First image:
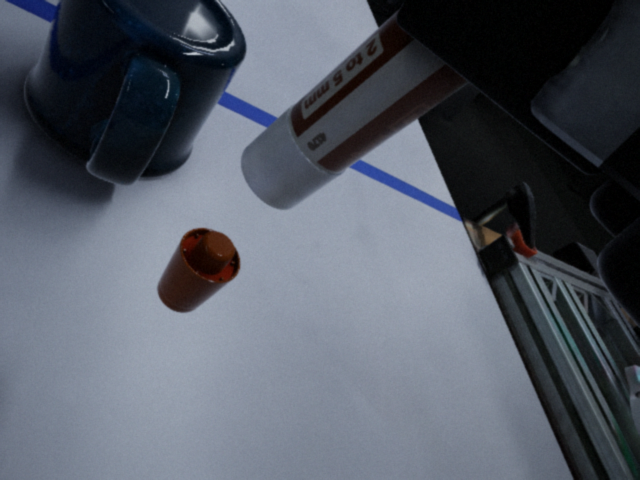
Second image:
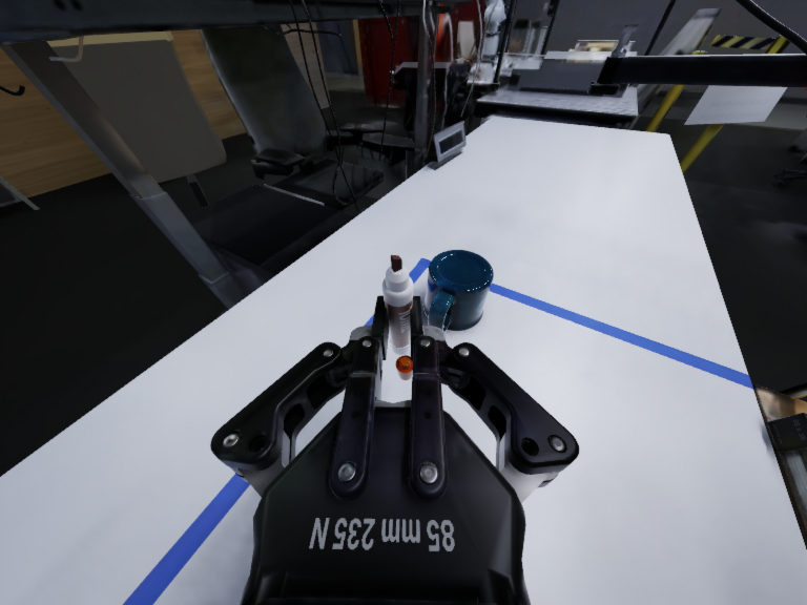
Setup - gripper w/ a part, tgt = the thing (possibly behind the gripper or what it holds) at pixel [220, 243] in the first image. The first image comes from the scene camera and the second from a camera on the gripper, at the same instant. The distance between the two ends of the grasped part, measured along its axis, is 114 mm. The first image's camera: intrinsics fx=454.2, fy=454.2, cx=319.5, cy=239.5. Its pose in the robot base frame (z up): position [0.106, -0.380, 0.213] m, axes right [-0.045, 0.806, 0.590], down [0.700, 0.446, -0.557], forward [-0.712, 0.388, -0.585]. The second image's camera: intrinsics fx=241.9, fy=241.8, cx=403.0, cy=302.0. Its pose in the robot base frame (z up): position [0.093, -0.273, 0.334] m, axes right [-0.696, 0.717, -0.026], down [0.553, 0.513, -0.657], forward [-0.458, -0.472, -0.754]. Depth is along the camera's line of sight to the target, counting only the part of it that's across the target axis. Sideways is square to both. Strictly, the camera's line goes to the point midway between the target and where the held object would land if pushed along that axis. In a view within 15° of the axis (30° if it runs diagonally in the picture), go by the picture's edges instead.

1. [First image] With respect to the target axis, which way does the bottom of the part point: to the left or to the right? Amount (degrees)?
9° left
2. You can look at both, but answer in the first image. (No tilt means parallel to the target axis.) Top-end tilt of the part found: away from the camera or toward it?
The top end is tilted 4° toward the camera.
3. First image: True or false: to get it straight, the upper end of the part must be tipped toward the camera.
False
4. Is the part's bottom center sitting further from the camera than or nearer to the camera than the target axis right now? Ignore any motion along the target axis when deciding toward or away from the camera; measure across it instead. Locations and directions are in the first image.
nearer
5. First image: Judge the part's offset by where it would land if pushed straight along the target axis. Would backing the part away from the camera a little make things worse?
No
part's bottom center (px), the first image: (271, 176)
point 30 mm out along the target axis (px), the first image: (277, 175)
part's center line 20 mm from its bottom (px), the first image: (330, 129)
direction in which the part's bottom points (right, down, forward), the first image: [-0.68, 0.41, 0.61]
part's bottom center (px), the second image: (400, 345)
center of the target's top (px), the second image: (405, 361)
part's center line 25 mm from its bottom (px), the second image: (400, 333)
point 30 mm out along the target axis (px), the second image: (404, 344)
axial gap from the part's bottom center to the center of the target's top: 31 mm
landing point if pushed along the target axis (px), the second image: (402, 361)
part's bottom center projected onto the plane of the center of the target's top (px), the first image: (213, 247)
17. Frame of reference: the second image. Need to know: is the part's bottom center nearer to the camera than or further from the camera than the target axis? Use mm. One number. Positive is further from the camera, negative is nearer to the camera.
0
